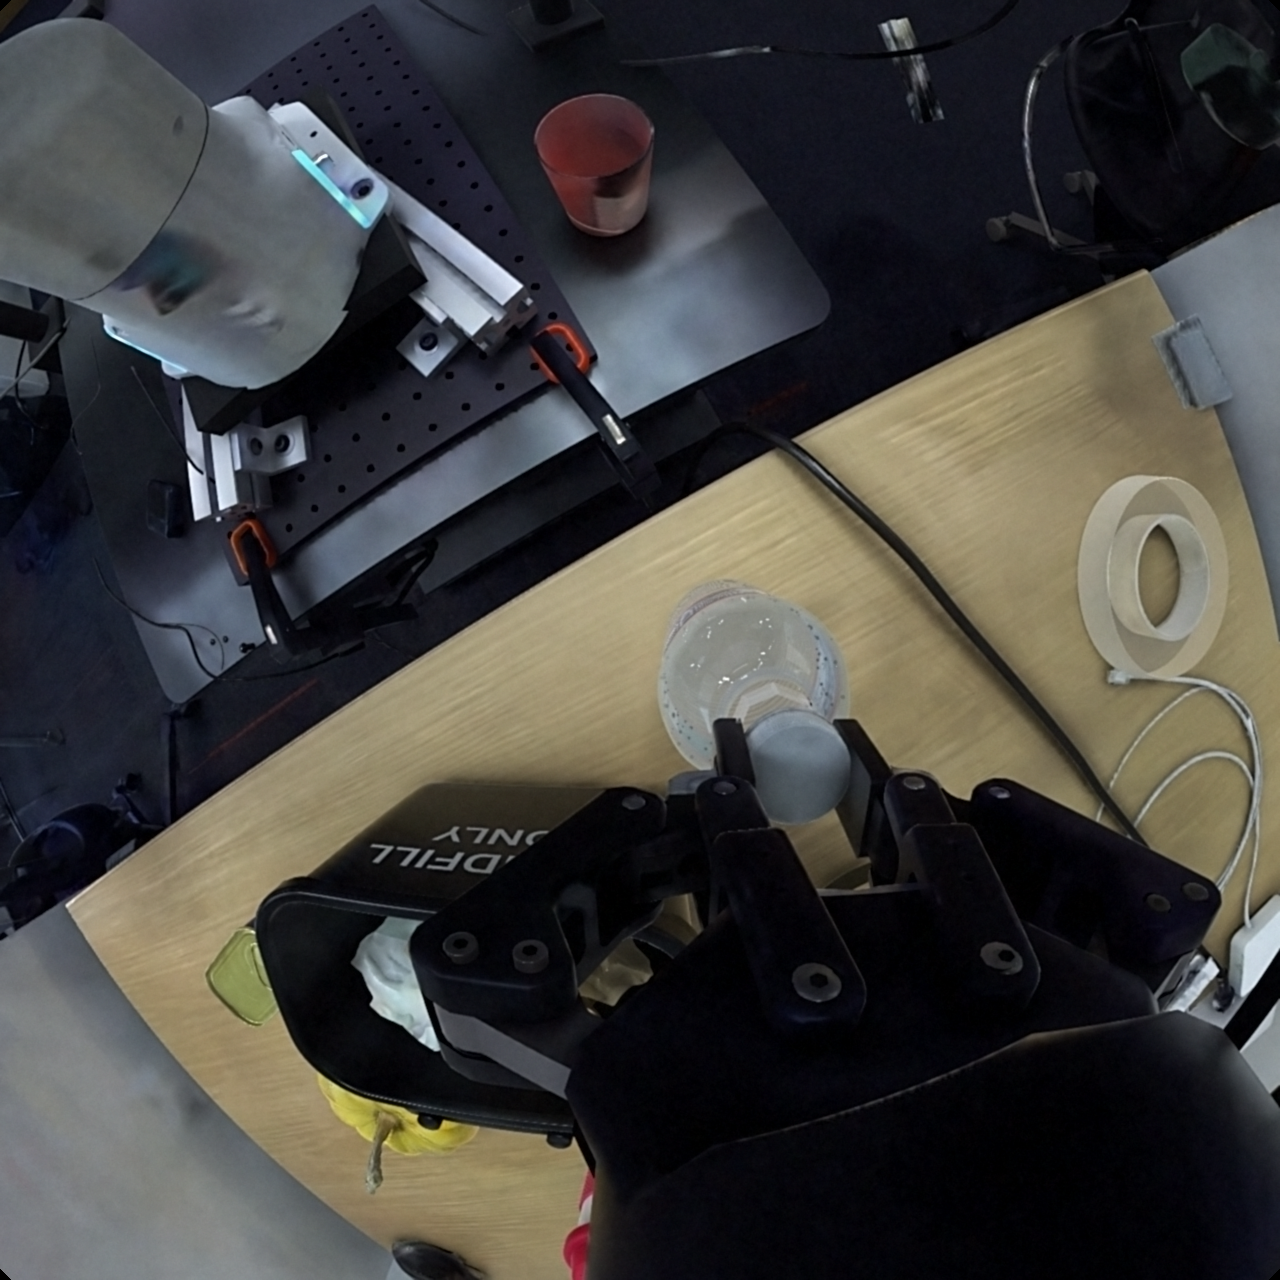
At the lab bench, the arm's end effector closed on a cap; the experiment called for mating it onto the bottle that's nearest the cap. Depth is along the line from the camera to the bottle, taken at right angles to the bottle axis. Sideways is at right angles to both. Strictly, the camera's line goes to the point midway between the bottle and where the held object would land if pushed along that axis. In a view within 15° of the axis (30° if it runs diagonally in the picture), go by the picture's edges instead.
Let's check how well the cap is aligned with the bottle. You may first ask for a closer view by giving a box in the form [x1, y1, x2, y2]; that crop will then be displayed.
[630, 640, 880, 890]
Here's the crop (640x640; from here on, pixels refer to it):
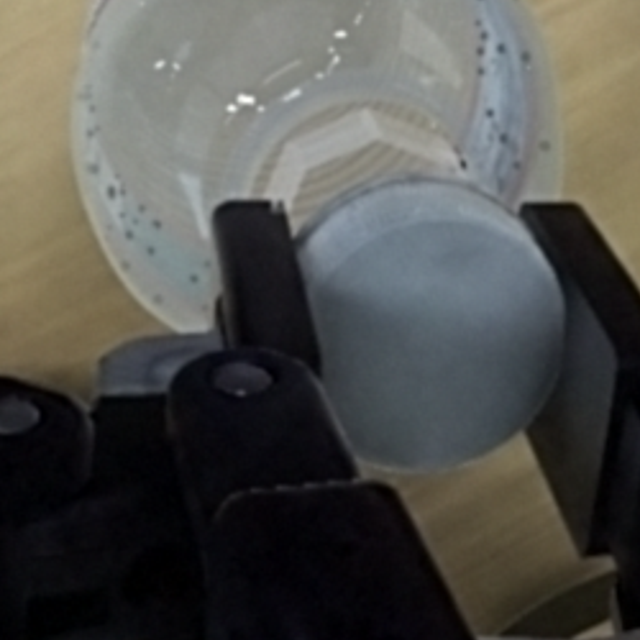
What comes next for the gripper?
Move the cap 7.6 mm nearer to the camera. Then push it straight on.
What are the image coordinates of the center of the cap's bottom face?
(409, 306)
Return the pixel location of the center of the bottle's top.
(376, 237)
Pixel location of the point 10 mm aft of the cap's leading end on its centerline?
(427, 339)
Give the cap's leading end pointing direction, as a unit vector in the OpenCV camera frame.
[0.05, -0.13, 0.99]
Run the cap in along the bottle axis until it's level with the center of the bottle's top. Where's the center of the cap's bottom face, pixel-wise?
(405, 300)
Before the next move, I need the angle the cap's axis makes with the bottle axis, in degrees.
0°
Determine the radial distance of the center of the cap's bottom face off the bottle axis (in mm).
7.6 mm
